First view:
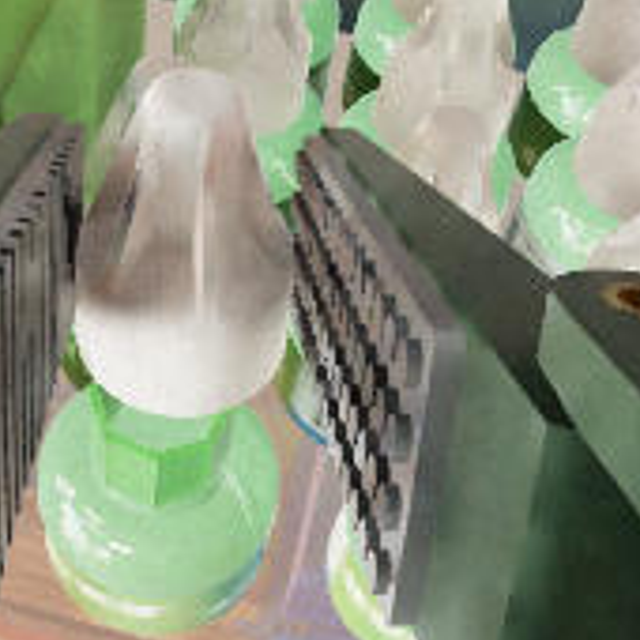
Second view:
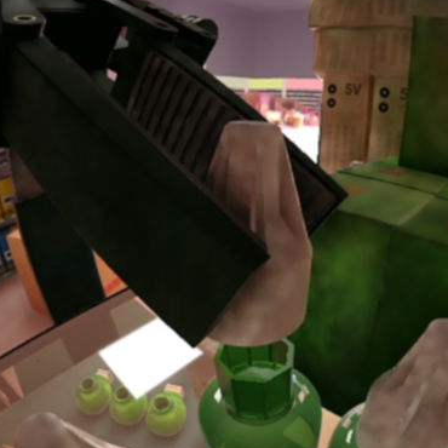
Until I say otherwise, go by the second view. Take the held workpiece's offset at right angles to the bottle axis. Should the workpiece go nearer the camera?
No
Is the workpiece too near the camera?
Yes
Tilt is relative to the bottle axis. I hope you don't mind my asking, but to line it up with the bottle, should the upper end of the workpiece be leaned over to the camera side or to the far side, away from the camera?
Far side
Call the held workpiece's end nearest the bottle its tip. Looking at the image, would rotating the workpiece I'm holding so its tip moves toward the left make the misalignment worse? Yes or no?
Yes
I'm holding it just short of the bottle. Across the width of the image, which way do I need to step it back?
To the right.
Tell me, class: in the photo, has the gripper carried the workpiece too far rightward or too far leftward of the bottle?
It has carried it too far leftward.
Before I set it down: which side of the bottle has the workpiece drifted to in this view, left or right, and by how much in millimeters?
Left, 1 millimeter
